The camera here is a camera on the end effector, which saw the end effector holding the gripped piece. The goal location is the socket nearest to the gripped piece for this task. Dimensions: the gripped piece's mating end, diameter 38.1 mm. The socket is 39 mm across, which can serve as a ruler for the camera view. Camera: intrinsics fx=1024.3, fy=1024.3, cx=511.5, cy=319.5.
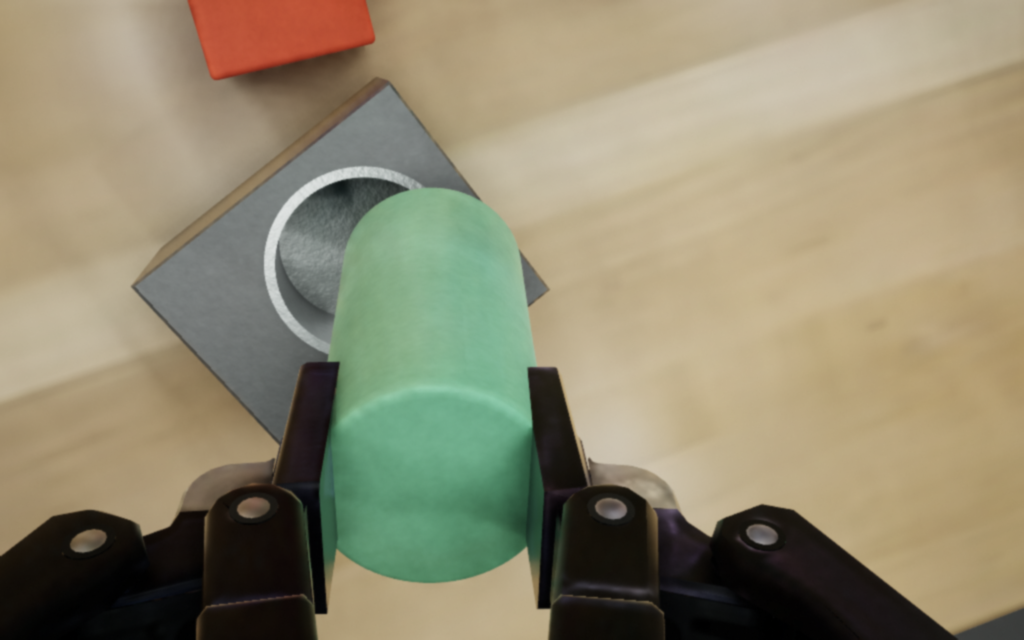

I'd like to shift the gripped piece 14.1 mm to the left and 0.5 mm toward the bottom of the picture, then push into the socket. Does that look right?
Not yet. Tilt the gripped piece's rear end 7° to the right and 16° toward the top of the picture, pivoting on its leading end. Then make that move, and slide it straight in.
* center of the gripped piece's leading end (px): (432,267)
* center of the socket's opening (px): (365,265)
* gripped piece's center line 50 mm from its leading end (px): (432,401)
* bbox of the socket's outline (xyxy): [275, 177, 452, 350]
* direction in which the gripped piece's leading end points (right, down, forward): [-0.06, -0.51, 0.86]
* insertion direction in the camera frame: [-0.19, -0.25, 0.95]
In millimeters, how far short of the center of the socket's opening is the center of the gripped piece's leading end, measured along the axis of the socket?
Hard to tell from nearly end-on: roughly 0 to 14 mm. A side view would help.
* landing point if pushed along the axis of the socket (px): (429,261)
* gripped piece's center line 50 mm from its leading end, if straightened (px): (466,325)
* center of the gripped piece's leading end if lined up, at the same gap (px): (367,272)
